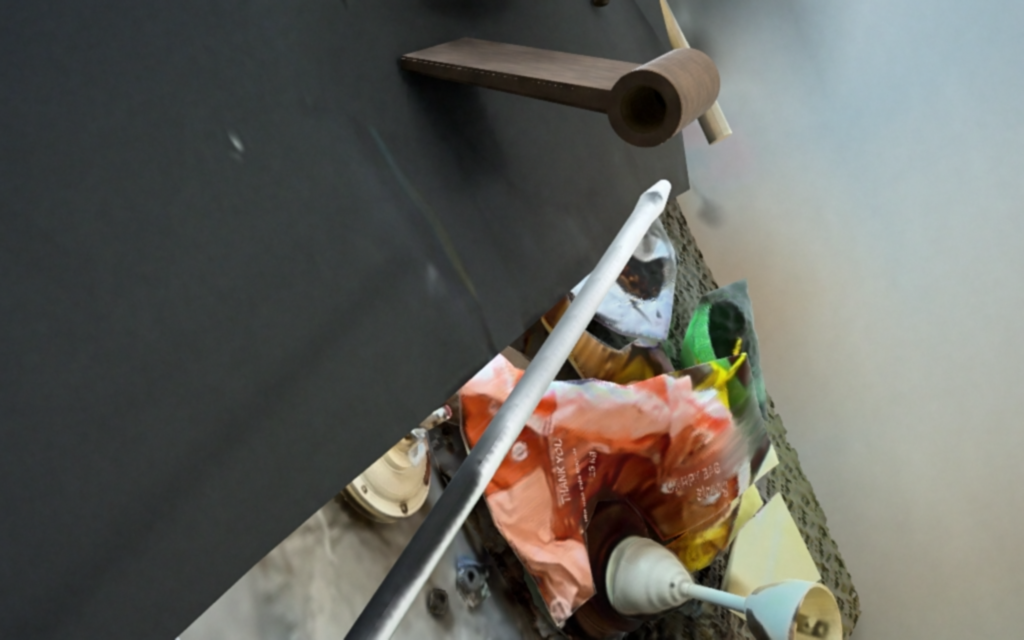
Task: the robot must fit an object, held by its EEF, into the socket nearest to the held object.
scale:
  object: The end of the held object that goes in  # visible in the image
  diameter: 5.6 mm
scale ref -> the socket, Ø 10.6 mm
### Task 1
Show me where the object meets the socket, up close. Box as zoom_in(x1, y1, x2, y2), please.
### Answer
zoom_in(570, 30, 830, 290)
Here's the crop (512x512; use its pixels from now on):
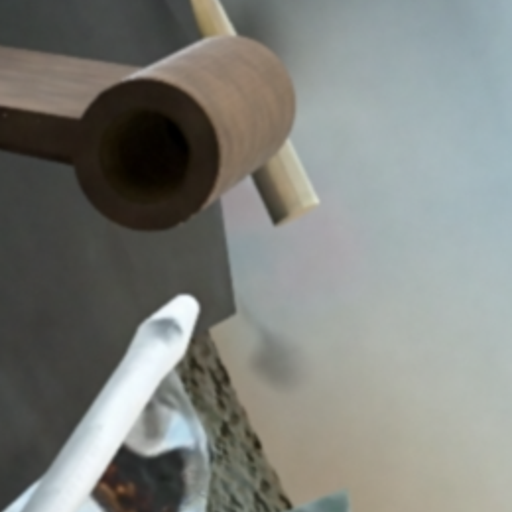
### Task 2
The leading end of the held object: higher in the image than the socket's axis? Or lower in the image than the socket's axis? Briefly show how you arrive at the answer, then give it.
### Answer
Leading end at (184, 307), socket at (145, 155)
Gap along the axis ≈ 23.3 mm
Pushed straight in, it lands at (235, 264)
Its miss has a component of 101.7 px toward the bottom of the picture
Scale that way ≈ 8.33 px/mm
Offset = 101.7 / 8.33 = 12.2 mm
=> lower
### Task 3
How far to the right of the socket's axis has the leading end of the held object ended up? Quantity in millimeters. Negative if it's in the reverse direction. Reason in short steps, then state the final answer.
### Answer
Leading end at (184, 307), socket at (145, 155)
Gap along the axis ≈ 23.3 mm
Pushed straight in, it lands at (235, 264)
Its miss has a component of 94.5 px to the right
Scale that way ≈ 8.2 px/mm
Offset = 94.5 / 8.2 = 11.5 mm
=> 11.5
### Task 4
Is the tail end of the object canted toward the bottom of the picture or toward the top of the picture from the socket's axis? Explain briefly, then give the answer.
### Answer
Leading end at (184, 307)
50 mm back along its center line: (70, 485)
If it were straight, that would be at (46, 427)
The difference has a component of 56.1 px toward the bottom of the picture
At about 10.31 px/mm, that's 56.1 / 10.31 = 5.4 mm
Its tail end leans asin(5.4 / 50) = 6° that way, so its leading end points toward the top of the picture
=> down
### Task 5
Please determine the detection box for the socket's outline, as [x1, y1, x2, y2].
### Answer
[102, 110, 188, 200]
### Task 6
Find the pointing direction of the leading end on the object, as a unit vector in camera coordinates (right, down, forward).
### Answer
[0.32, -0.42, 0.85]
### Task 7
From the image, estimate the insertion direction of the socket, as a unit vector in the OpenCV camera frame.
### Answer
[0.37, -0.32, 0.88]
